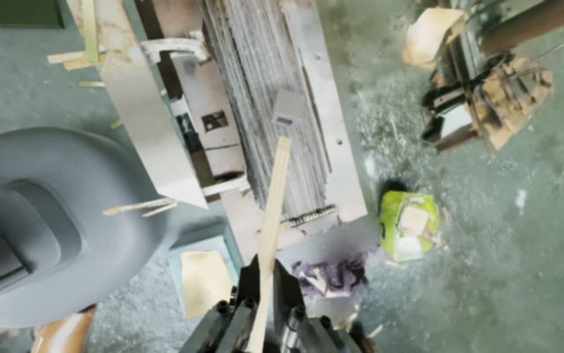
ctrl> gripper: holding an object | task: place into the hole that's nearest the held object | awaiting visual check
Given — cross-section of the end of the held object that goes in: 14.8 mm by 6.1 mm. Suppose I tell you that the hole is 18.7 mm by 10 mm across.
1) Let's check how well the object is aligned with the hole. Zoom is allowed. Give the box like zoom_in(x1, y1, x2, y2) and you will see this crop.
zoom_in(220, 80, 320, 180)
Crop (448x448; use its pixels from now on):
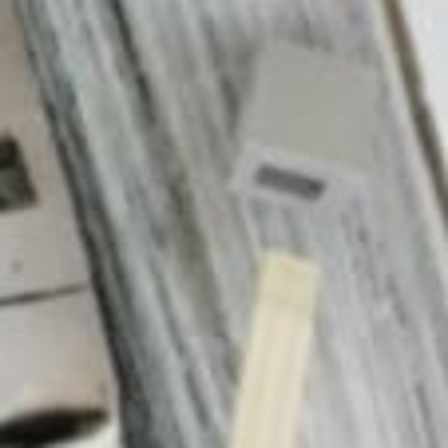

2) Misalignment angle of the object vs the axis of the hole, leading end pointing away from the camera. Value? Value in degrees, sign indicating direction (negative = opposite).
12

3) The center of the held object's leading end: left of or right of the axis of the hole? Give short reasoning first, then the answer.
Leading end at (289, 262), hole at (288, 183)
Gap along the axis ≈ 26.7 mm
Pushed straight in, it lands at (304, 173)
Its miss has a component of 13.7 px right
Scale that way ≈ 3.77 px/mm
Offset = 13.7 / 3.77 = 3.6 mm
Answer: Right
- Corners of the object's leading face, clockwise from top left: (264, 247), (320, 262), (313, 277), (259, 262)
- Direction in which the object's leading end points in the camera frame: [0.13, -0.85, 0.51]
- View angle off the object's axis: 49°
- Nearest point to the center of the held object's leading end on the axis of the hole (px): (274, 270)
